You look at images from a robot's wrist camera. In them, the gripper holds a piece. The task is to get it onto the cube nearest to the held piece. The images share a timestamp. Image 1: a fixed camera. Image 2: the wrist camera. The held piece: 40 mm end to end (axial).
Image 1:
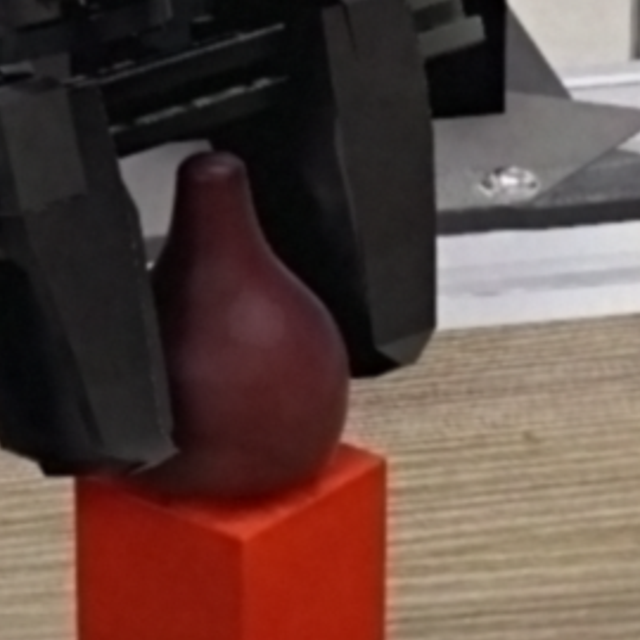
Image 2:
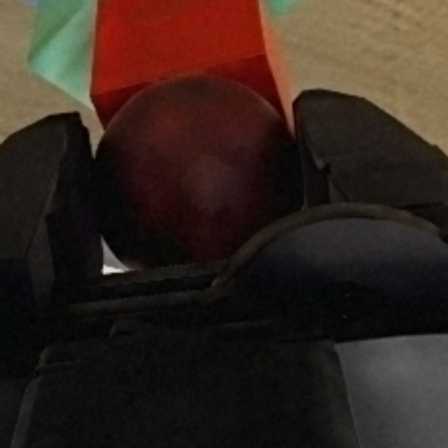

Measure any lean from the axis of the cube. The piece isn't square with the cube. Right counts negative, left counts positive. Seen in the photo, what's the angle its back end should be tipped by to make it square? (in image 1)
-2°

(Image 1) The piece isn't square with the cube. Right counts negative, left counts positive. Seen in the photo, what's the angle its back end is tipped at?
2°

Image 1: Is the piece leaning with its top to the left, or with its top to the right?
Top to the left

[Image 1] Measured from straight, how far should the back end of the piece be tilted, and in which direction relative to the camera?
4°, toward the camera
